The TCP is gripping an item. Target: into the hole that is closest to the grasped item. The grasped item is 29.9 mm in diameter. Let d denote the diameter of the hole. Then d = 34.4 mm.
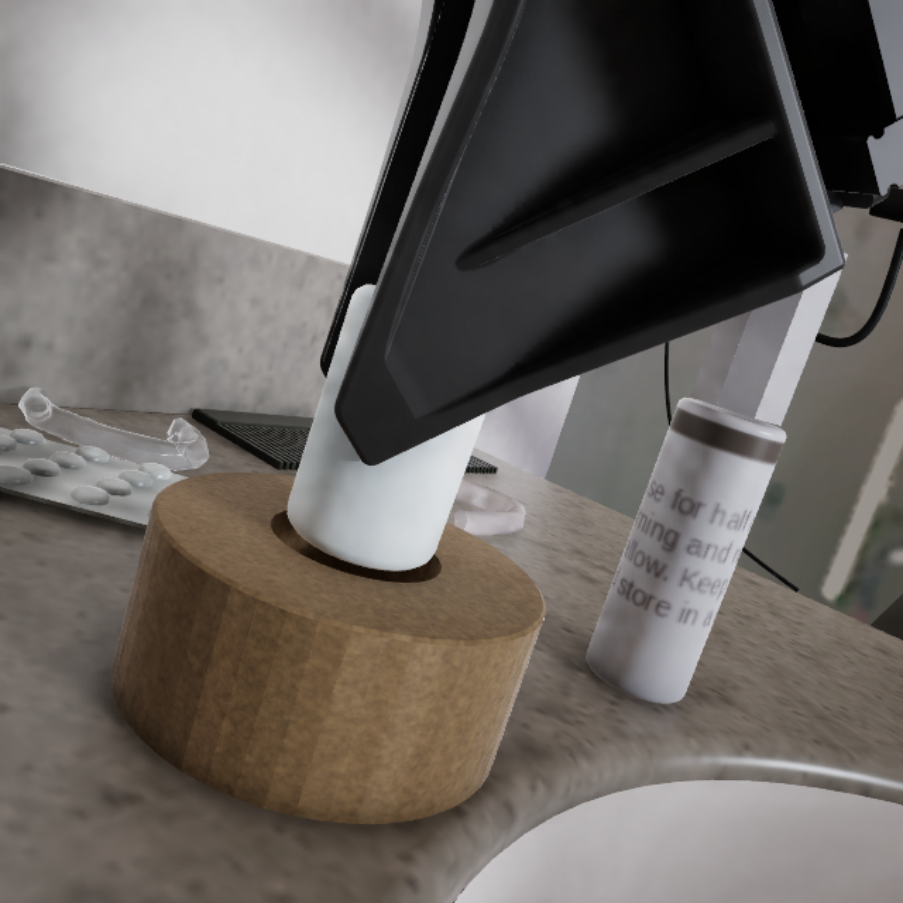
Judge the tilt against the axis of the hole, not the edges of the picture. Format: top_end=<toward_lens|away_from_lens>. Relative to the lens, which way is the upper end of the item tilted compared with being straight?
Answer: top_end=toward_lens
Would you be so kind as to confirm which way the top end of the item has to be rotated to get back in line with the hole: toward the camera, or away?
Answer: Away
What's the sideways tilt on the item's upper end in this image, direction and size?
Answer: Right, 1.7°
